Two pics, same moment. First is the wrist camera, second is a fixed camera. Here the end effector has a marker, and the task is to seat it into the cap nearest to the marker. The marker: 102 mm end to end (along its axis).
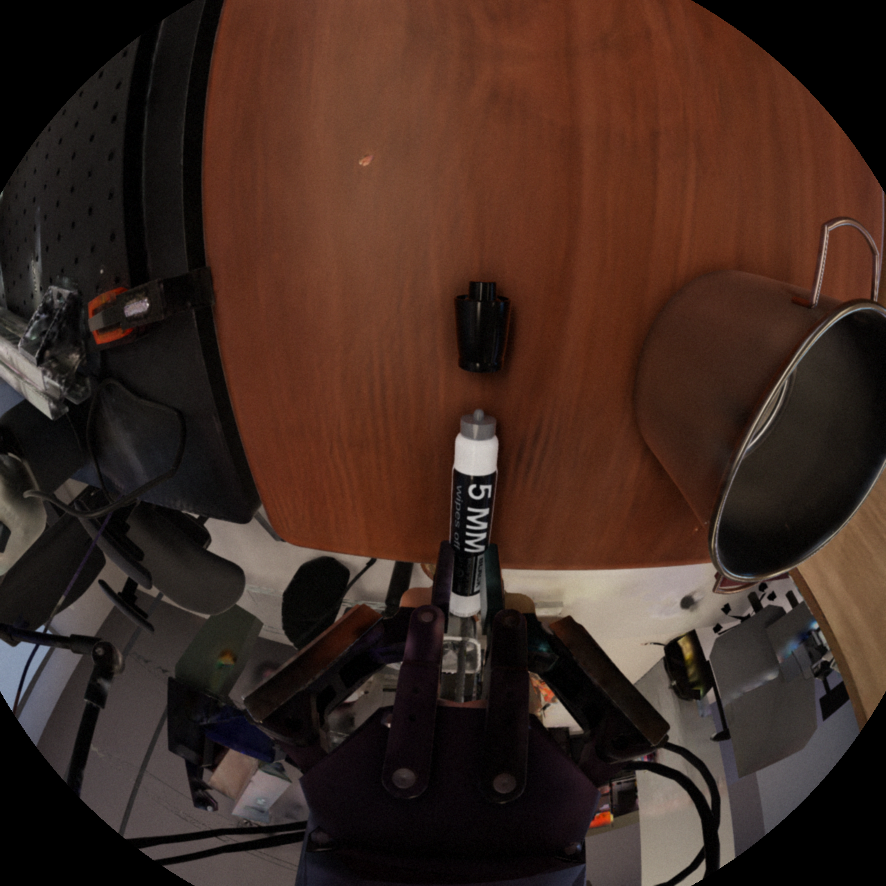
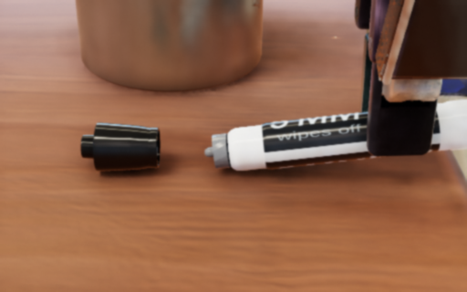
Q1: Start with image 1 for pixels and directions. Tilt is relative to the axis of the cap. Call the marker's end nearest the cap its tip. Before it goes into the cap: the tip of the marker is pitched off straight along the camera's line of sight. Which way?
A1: Away from the lens
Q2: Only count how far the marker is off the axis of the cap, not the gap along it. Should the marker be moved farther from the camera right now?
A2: No
